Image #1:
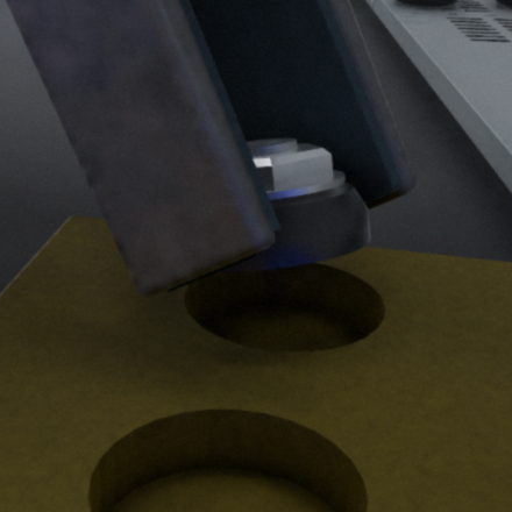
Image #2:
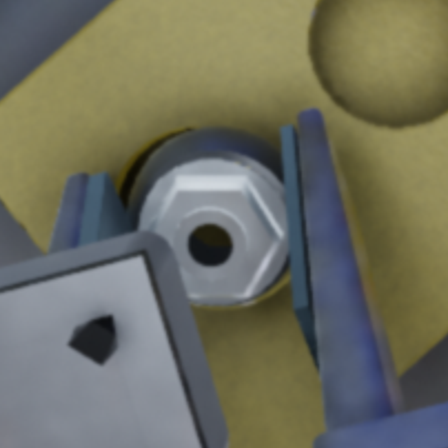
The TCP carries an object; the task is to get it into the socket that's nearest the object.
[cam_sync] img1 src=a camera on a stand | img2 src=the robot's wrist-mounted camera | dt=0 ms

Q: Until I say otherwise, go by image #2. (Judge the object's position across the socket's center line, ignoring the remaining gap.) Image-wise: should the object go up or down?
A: Down
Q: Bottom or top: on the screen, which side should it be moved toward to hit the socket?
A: bottom
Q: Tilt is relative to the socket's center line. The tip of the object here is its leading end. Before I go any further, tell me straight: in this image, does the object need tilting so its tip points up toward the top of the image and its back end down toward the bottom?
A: No
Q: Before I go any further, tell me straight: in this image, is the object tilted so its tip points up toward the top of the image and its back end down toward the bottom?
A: Yes
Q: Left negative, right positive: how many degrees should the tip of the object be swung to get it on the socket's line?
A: -1.7°
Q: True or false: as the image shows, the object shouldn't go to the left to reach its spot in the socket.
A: False
